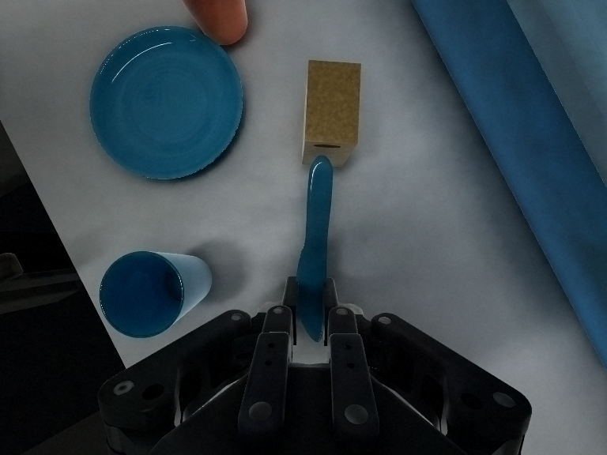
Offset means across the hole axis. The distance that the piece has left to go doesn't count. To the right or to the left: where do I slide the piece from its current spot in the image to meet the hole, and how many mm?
To the right, 2.4 mm

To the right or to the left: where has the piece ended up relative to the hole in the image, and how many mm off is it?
To the left, 2.4 mm

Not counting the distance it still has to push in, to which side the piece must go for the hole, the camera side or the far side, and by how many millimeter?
To the camera side, 4.8 mm.

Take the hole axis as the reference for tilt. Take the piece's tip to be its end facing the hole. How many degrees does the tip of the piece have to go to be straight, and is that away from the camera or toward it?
12°, away from the camera

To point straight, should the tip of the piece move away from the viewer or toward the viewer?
away

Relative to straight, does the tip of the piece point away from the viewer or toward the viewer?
toward
